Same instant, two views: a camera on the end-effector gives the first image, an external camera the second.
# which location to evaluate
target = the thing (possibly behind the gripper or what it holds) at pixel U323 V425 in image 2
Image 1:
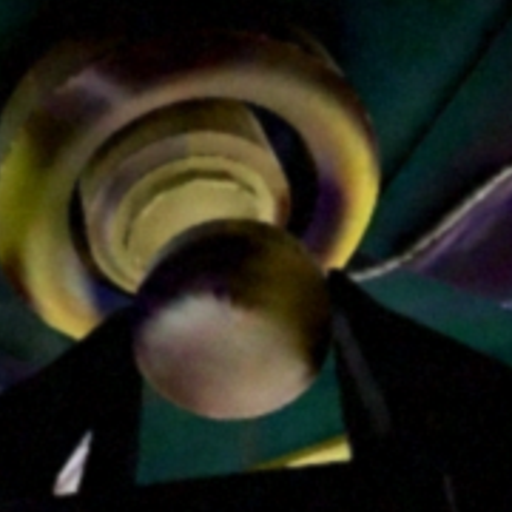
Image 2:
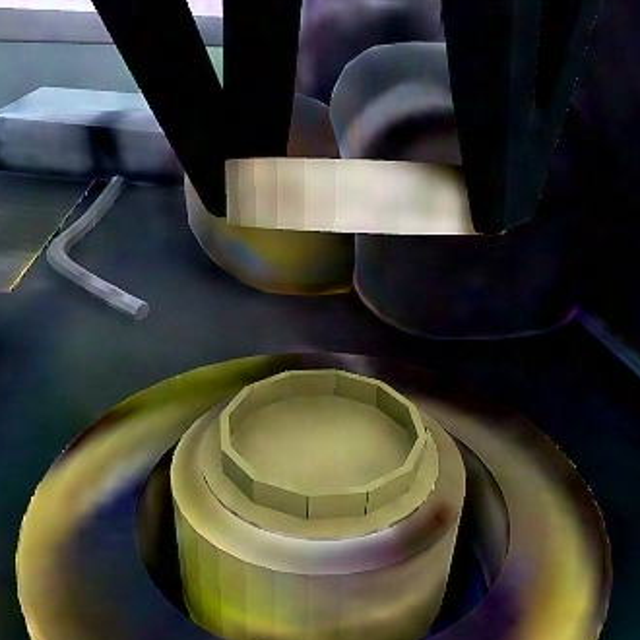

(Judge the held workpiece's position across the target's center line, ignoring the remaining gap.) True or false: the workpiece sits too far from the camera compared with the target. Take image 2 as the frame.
True
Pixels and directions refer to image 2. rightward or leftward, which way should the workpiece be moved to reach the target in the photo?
leftward
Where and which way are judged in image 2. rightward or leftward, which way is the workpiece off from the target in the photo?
rightward
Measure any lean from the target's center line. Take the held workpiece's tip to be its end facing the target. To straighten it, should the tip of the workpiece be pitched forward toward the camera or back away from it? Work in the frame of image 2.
The tip should be pitched back away from the camera.
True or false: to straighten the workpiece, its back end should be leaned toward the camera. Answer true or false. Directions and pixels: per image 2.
true
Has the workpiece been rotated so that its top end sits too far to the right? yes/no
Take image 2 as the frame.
no
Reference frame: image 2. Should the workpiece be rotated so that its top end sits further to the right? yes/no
yes
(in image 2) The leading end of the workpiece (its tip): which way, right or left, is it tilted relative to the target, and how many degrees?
Right, 3°
